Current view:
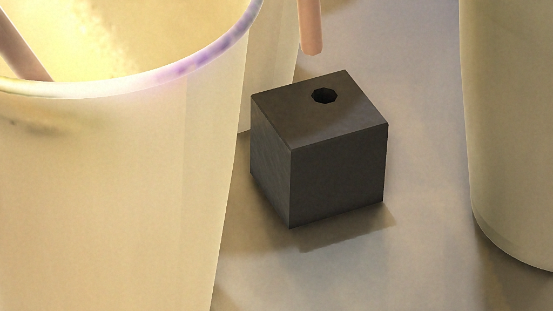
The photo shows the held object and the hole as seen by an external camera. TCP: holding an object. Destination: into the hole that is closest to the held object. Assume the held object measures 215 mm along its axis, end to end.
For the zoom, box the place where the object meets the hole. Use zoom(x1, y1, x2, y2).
zoom(220, 0, 420, 200)
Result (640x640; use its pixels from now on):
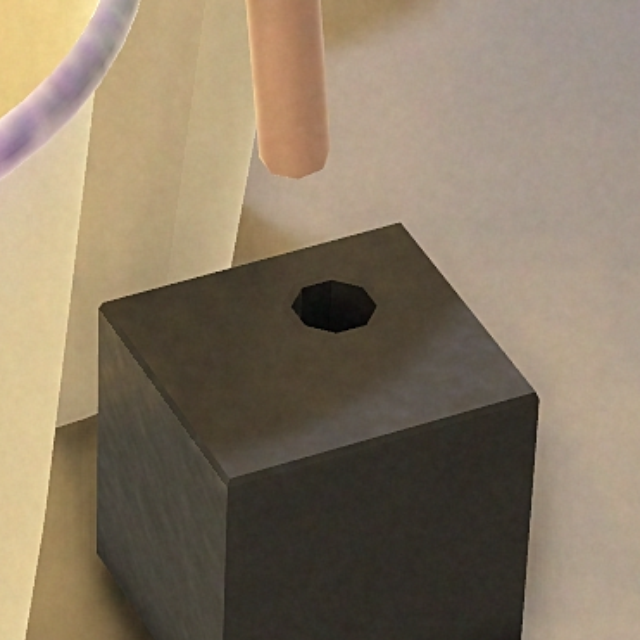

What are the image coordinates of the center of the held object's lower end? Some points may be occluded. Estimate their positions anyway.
[295, 156]

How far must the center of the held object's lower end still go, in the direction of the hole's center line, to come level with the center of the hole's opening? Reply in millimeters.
21 mm

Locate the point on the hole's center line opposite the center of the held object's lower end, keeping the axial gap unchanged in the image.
[343, 102]

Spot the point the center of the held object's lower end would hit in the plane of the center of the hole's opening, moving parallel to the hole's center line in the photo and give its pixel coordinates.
[287, 360]

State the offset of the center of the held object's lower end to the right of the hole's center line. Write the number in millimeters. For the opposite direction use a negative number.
-4

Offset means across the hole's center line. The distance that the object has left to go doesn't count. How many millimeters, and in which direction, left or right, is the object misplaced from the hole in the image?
4 mm, left

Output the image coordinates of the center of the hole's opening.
[334, 306]

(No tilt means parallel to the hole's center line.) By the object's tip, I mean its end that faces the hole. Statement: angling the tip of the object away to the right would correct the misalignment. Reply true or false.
false

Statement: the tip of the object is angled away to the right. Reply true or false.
true

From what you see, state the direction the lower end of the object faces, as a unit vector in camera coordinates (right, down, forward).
[0.07, 0.67, 0.74]

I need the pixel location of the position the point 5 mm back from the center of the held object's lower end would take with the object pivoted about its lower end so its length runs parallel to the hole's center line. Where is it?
[297, 105]

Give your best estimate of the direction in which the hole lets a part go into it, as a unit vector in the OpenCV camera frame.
[-0.02, 0.76, 0.64]

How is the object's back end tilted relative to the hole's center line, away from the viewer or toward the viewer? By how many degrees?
8° toward

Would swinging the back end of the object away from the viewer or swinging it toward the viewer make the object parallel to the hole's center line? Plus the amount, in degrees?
8° away

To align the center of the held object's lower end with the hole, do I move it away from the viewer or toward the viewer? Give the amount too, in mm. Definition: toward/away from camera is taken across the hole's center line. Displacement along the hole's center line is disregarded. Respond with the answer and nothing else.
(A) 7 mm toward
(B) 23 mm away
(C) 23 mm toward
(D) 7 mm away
D

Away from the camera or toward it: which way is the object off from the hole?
toward
